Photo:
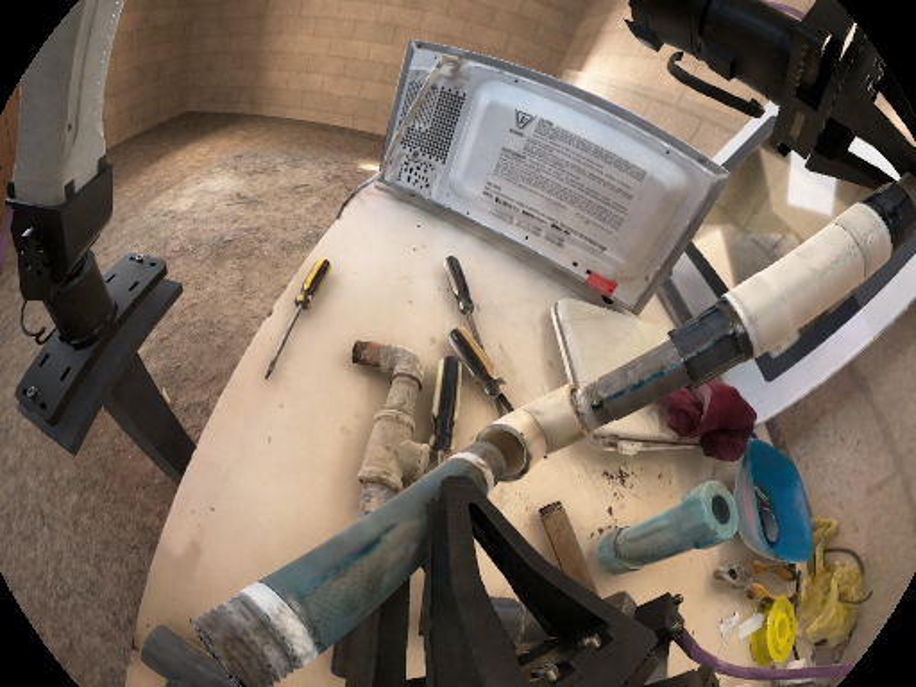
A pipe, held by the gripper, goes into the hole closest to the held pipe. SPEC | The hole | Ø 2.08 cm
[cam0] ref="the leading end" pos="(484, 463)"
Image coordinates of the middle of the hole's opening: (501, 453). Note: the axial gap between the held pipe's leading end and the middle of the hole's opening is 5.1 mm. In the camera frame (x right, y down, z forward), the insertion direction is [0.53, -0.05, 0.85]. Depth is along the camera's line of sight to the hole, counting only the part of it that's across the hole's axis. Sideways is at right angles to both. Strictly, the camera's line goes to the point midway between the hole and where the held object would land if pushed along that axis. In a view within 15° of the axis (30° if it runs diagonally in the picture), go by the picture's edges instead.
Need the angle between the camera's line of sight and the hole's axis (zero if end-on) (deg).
32
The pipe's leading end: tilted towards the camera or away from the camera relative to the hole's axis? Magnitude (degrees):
1 deg away
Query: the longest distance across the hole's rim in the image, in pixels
49
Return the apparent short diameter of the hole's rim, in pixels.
42
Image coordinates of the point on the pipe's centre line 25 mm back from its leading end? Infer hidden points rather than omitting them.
(455, 488)
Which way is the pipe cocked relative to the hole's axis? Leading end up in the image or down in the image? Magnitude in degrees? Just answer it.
4 deg up
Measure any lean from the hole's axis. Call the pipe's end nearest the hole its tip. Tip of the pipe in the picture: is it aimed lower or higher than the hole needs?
higher
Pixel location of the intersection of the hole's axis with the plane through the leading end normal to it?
(496, 457)
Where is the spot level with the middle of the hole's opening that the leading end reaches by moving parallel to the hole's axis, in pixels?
(489, 459)
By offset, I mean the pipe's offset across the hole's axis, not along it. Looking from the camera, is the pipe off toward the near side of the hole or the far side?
Far side
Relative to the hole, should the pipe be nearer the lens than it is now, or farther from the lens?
Nearer
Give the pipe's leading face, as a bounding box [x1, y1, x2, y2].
[463, 441, 506, 484]
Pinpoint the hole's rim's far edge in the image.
(484, 465)
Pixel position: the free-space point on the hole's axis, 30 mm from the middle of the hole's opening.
(465, 479)
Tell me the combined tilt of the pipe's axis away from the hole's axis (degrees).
4
